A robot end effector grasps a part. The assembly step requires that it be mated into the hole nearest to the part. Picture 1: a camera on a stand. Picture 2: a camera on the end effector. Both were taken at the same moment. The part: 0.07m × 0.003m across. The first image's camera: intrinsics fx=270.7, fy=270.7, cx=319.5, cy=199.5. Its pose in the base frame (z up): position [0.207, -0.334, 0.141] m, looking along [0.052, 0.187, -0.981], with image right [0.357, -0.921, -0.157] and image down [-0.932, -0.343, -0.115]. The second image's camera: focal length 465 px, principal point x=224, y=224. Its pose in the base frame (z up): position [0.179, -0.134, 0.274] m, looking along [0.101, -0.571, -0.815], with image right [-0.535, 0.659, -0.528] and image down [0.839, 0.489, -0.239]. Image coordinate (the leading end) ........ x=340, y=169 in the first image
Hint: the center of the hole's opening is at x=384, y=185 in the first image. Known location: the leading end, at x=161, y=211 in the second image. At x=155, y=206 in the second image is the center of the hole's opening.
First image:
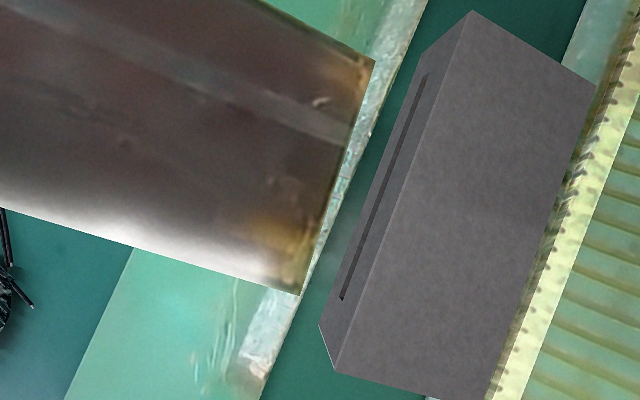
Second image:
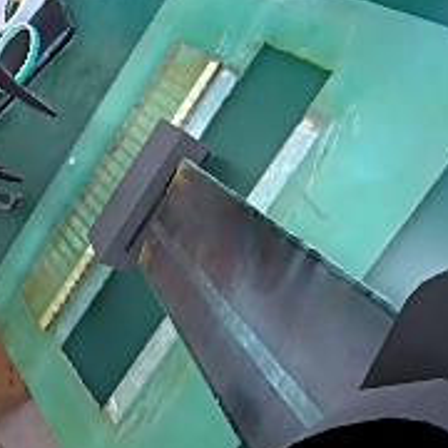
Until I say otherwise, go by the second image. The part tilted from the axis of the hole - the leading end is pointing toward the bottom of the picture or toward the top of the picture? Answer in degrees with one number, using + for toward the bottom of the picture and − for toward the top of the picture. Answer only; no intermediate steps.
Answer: +1
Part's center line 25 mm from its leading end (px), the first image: x=253, y=132
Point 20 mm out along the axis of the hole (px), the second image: x=165, y=217
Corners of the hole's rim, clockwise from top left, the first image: x=422, y=76, x=430, y=71, x=342, y=301, x=338, y=296

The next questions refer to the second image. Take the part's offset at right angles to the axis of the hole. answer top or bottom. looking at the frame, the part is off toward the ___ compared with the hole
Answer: top
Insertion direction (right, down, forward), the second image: [-0.42, -0.37, 0.83]
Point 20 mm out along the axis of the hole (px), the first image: x=321, y=158
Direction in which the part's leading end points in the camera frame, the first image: [0.91, 0.35, 0.22]
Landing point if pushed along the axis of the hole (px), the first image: x=384, y=188

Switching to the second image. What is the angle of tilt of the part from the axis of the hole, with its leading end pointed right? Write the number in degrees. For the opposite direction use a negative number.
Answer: +1

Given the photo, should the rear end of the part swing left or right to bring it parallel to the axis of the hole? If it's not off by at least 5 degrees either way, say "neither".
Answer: neither
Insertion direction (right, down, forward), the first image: [0.91, 0.36, 0.19]

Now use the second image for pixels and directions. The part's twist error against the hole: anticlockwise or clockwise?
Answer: The twist error is anticlockwise.

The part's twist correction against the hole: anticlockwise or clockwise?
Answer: The twist correction is clockwise.
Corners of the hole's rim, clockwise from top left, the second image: x=183, y=157, x=188, y=160, x=127, y=253, x=122, y=251
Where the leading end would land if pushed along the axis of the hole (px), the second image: x=154, y=203

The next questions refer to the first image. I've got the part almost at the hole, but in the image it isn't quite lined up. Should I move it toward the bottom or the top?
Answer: top

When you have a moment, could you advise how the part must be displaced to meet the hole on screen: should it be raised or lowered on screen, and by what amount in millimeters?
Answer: Raised, 0.8 mm

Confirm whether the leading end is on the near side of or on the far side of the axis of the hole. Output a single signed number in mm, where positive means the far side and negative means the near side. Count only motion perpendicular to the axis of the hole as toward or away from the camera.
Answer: -1.6
